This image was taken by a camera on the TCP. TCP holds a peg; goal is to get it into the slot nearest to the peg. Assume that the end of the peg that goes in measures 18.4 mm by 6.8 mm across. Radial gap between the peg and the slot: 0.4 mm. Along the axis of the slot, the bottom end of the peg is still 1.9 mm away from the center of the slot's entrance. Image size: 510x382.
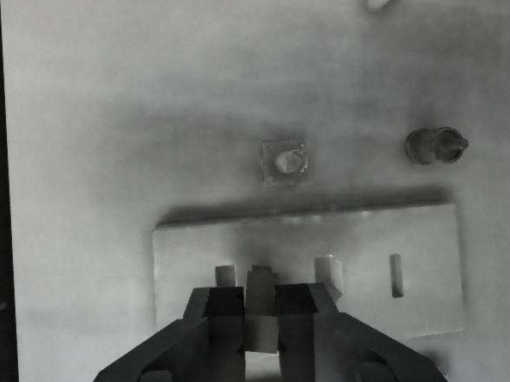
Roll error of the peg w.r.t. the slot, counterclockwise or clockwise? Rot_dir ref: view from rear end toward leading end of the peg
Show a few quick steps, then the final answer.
Across its leading end, its midline runs from x=250, y=291 to x=269, y=293
Matched to the slot, that would run from x=250, y=292 to x=269, y=291
So it's rolled about 8° clockwise
So: clockwise

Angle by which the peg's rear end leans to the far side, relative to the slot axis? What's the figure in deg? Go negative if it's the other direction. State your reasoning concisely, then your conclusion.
If it were straight, the peg would be seen about 25° from end-on
It's seen about 23° from end-on
Its rear end leans 25 - 23 = 2° to the near side, so its leading end points to the far side
So: -2

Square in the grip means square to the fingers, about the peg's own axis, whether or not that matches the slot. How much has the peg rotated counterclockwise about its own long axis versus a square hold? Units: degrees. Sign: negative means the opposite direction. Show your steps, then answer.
Across its leading end, its midline runs from x=250, y=291 to x=269, y=293
Square in the fingers, that would run from x=250, y=292 to x=269, y=291
So it's rolled about 7° clockwise
So: -7

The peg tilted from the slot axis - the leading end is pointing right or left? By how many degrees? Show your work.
Leading end at x=259, y=292
20 mm back along its center line: x=260, y=322
If it were straight, that would be at x=269, y=323
The difference has a component of 8.7 px left
At about 3.51 px/mm, that's 8.7 / 3.51 = 2.5 mm
Its rear end leans asin(2.5 / 20) = 7° that way, so its leading end points right
So: 7° right

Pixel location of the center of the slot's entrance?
x=226, y=292

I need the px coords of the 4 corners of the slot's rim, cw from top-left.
x=214, y=266, x=235, y=264, x=238, y=319, x=217, y=321

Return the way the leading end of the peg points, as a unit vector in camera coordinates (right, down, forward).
[0.02, 0.04, 1.00]

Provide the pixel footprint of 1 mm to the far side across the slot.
2.8

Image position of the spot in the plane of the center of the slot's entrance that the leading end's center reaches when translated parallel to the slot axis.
x=259, y=289
